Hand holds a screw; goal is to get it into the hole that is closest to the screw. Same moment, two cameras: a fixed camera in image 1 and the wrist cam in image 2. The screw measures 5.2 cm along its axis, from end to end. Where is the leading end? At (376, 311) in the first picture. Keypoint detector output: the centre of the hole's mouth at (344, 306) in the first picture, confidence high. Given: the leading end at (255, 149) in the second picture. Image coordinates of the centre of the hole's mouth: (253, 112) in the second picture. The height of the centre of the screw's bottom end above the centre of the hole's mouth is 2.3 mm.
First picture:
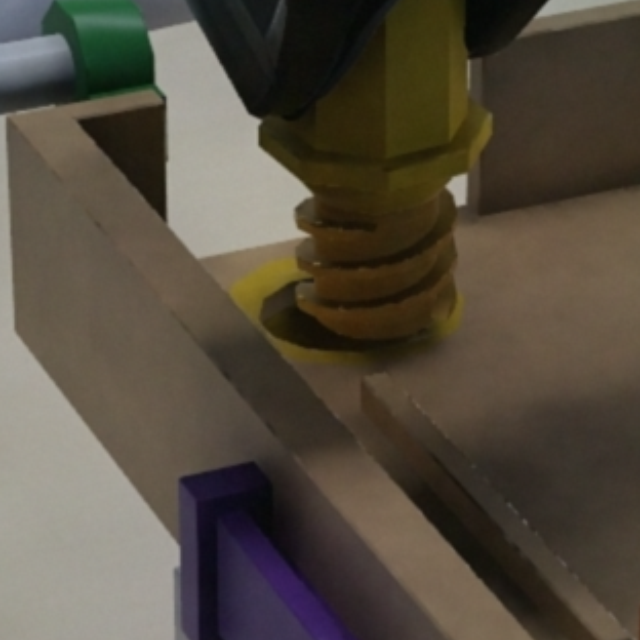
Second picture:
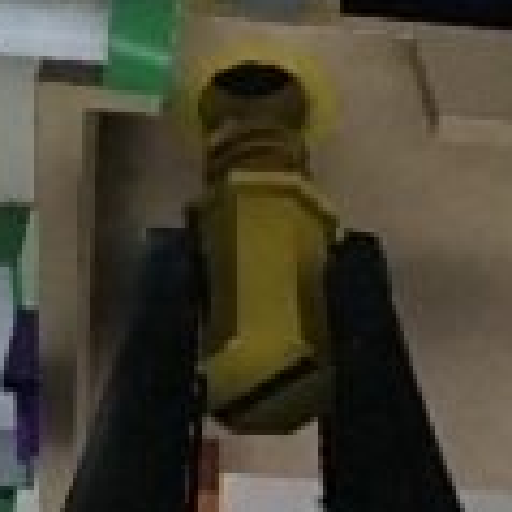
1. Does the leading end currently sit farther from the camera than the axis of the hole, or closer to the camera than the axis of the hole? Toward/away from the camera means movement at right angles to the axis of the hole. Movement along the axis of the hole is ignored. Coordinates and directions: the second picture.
Farther

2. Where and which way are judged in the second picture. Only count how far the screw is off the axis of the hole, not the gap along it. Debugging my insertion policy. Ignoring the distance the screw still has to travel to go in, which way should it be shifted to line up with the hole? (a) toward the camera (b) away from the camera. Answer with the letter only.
a

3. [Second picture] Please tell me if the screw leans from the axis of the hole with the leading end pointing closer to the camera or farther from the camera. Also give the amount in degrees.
Farther, 0.5°

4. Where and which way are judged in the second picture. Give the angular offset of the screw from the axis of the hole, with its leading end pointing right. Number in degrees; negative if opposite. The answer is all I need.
0.4
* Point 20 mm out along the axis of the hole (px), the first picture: (344, 149)
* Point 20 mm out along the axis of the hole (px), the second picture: (257, 186)
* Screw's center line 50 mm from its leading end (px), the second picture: (264, 377)
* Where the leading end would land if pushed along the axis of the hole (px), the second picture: (255, 142)
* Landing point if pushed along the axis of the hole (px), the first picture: (375, 328)

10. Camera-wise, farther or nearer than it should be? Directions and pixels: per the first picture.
Nearer
